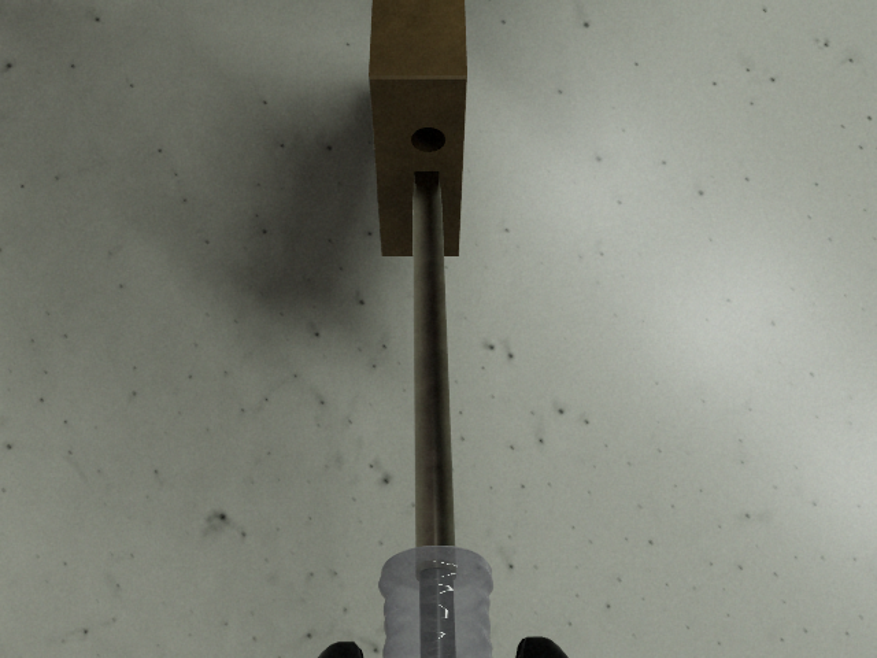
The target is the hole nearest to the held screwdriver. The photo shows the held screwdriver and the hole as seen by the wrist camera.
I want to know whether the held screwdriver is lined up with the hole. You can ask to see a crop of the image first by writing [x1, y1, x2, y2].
[330, 50, 630, 350]
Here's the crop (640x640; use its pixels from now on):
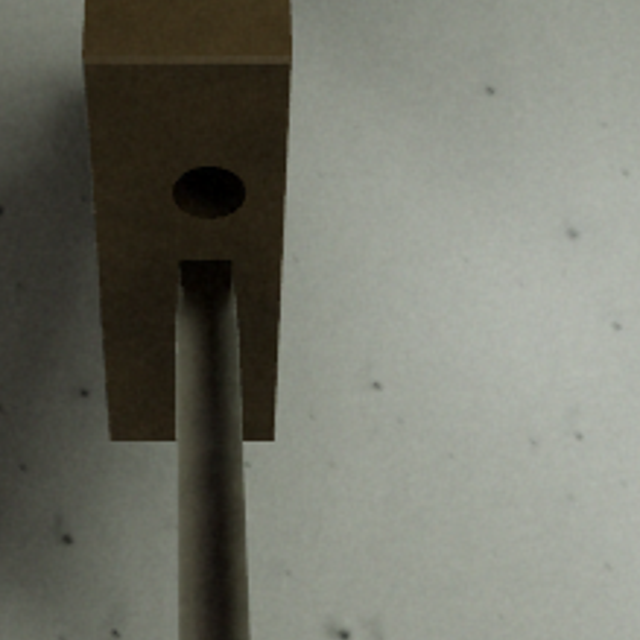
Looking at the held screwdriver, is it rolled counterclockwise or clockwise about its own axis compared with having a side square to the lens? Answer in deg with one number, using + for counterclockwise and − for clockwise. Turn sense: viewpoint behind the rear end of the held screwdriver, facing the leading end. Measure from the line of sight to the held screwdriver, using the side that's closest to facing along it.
-1
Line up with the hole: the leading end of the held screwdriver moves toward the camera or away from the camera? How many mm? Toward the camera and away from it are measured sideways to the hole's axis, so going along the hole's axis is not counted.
Toward, 5.3 mm
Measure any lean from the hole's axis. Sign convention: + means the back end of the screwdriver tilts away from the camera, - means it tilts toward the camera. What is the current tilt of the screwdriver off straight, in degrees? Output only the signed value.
-7
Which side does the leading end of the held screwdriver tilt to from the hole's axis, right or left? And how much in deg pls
Left, 1°
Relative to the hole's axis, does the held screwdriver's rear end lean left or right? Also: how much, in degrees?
Right, 1°
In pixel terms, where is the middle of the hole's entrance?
(209, 193)
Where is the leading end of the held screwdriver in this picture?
(205, 263)
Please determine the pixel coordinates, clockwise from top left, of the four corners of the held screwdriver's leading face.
(178, 257), (232, 256), (232, 269), (178, 269)
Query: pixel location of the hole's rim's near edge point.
(209, 166)
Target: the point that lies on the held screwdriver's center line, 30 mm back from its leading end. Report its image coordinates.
(212, 550)
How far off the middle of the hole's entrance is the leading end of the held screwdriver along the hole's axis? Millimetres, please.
2.3 mm
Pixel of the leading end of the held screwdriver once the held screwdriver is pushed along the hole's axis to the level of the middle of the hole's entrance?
(205, 241)
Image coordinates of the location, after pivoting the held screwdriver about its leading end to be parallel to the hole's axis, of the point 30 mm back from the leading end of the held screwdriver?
(205, 582)
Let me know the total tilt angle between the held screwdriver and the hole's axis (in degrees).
7°
